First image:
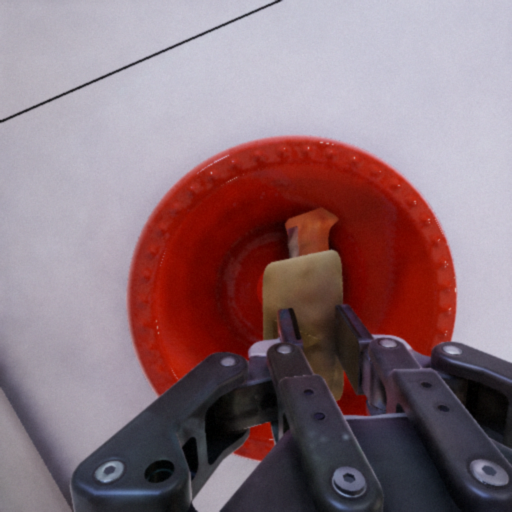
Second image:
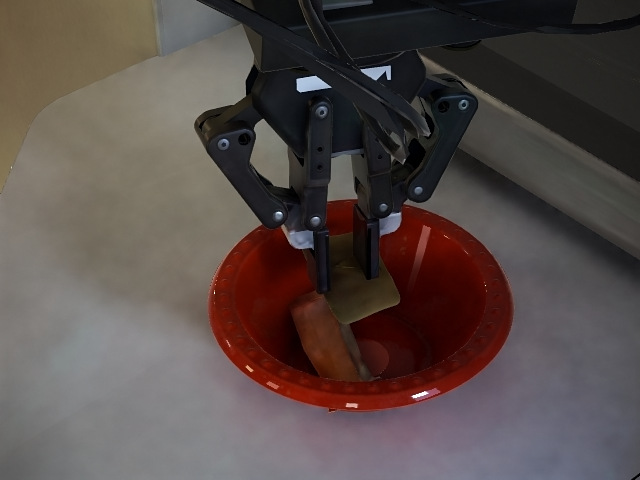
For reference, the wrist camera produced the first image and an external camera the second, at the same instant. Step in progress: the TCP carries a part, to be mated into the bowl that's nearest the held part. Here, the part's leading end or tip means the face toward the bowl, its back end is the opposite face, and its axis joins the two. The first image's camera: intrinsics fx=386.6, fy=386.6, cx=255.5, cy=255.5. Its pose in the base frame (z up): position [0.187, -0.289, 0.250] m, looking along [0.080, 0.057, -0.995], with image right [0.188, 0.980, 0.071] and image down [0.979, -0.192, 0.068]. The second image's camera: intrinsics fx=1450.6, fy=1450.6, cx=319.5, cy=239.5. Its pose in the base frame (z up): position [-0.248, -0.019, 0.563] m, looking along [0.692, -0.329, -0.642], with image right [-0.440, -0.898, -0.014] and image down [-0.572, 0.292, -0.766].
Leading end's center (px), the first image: [303, 327]
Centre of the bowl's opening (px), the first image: [298, 304]
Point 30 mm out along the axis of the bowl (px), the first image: [313, 320]
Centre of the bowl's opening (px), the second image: [360, 291]
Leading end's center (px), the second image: [351, 277]
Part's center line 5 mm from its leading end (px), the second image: [351, 269]
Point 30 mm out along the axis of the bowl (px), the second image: [361, 244]
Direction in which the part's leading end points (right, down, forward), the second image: [0.03, 0.78, 0.63]
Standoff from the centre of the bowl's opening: 1 mm
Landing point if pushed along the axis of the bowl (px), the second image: [351, 278]
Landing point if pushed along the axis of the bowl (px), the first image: [302, 326]

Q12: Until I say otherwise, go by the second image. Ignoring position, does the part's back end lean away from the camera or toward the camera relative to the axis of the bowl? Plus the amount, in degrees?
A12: Away, 1.0 degrees

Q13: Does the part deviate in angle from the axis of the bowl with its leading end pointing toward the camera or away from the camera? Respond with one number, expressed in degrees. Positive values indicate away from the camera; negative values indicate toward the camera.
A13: -1.0

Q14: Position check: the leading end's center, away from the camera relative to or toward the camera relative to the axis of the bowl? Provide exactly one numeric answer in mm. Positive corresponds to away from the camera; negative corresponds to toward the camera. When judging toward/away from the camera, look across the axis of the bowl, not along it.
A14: +9

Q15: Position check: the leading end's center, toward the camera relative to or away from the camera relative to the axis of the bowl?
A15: Away

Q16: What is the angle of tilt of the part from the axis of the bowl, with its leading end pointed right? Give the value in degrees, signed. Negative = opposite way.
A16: +1.0

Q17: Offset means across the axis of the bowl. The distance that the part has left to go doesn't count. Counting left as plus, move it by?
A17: -5 mm

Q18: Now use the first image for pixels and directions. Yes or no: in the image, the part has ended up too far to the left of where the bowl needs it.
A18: No

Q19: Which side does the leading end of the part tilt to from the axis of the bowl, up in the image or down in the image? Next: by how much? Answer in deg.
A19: Up, 1.2 degrees

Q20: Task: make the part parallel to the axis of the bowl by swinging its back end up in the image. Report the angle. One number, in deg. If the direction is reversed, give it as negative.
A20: +1.2
